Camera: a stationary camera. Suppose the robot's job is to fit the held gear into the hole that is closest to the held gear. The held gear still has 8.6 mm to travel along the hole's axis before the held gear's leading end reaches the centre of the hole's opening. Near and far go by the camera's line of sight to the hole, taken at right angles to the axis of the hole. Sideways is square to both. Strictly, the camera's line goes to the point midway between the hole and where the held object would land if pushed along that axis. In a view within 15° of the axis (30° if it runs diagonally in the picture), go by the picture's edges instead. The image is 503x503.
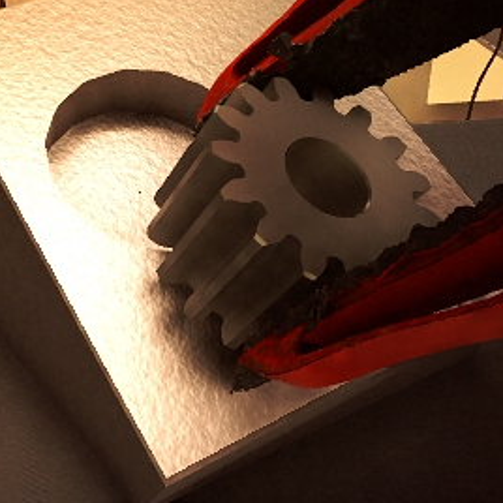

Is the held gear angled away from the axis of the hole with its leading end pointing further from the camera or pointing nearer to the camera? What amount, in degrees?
nearer, 9°
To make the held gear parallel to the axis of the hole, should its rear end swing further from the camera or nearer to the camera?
nearer
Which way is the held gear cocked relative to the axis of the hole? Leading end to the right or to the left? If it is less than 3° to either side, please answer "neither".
left
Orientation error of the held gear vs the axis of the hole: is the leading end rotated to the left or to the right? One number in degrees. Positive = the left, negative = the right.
8
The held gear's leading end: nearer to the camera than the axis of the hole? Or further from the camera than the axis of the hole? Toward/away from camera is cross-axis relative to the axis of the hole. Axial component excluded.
nearer
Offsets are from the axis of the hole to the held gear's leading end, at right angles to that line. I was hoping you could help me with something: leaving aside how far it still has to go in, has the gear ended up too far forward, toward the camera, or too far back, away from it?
forward
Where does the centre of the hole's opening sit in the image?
[154, 153]
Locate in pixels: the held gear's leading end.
[251, 255]
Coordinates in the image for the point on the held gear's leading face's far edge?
[279, 181]
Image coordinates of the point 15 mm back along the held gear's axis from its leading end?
[294, 211]
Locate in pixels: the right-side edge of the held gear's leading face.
[349, 315]
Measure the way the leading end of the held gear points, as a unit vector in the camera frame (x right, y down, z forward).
[-0.32, 0.53, 0.79]
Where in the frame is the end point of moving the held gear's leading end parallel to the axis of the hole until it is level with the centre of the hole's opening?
[238, 276]
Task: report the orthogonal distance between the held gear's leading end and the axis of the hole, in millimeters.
31.4 mm
